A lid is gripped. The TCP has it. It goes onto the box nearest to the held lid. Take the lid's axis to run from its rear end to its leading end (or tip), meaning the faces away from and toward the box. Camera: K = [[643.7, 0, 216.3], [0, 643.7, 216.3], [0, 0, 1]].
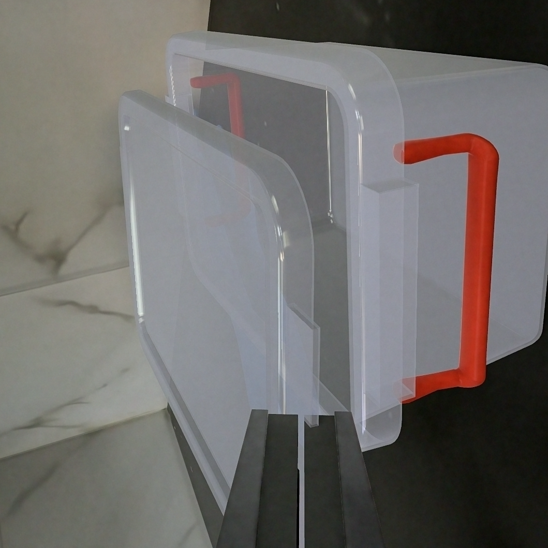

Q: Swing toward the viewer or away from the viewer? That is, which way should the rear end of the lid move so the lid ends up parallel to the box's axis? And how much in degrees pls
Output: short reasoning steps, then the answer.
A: If it were straight, the lid would be seen about 76° from end-on
It's seen about 75° from end-on
Its rear end leans 76 - 75 = 1° toward the viewer, so its leading end points away from the viewer
Answer: Away, 1°
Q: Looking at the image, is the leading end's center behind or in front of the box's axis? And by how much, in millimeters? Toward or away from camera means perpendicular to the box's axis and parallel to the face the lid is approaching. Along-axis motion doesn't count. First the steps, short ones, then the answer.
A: Leading end at [197, 288], box at [240, 206]
Gap along the axis ≈ 29.7 mm
Pushed straight on, it lands at [263, 272]
Its miss has a component of 8.0 px toward the viewer
Scale that way ≈ 0.79 px/mm
Offset = 8.0 / 0.79 = 10.1 mm
Answer: In front, 10.1 mm
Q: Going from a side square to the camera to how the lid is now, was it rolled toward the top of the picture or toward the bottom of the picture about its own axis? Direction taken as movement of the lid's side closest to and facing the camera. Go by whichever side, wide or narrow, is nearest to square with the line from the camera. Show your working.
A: Across its leading end, its midline runs from [188, 112] to [204, 436]
Square to the camera, that would run from [168, 119] to [228, 468]
So it's rolled about 26° toward the bottom of the picture
Answer: Down
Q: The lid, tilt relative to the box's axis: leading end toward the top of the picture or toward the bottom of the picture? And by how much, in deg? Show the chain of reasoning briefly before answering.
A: Leading end at [197, 288]
10 mm back along its center line: [174, 292]
If it were straight, that would be at [174, 294]
The difference has a component of 1.6 px toward the top of the picture
At about 2.47 px/mm, that's 1.6 / 2.47 = 0.6 mm
Its rear end leans asin(0.6 / 10) = 3° that way, so its leading end points toward the bottom of the picture
Answer: Down, 3°
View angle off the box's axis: 70°
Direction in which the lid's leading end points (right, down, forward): [0.94, -0.14, 0.30]
